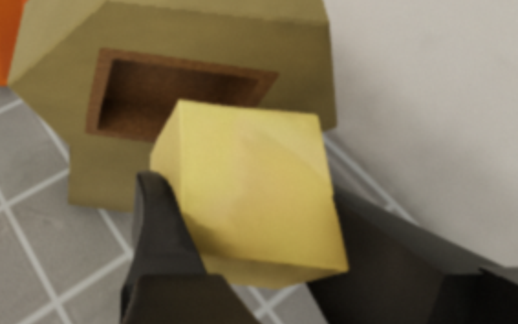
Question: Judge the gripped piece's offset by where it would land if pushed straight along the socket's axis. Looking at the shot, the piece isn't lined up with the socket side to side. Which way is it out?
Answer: Right

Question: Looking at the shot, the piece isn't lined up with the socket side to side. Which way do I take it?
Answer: Left

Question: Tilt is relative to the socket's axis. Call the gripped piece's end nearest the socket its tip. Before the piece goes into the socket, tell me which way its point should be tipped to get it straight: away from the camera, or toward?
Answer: Away
